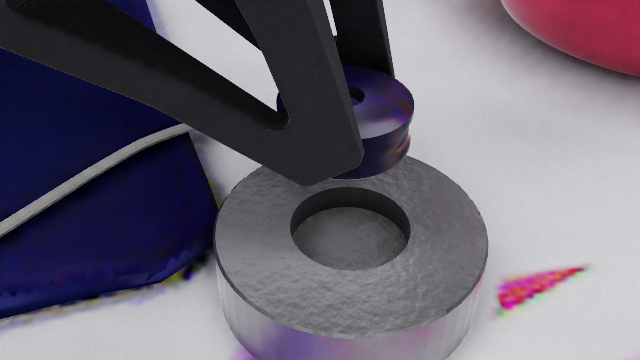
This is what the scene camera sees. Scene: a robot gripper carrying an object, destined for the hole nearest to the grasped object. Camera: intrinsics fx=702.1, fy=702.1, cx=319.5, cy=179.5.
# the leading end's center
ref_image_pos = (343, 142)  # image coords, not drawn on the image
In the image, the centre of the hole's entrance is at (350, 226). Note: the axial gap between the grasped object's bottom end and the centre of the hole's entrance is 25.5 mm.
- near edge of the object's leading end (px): (341, 183)
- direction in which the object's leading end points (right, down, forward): [-0.01, 0.78, 0.62]
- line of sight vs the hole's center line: 46°
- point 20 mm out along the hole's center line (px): (353, 159)
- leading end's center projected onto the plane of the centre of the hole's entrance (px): (340, 229)

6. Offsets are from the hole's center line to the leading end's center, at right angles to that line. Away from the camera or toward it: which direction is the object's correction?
Away from the camera.

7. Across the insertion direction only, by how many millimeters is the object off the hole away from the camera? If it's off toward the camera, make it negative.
-1.3 mm
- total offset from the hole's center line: 2.6 mm
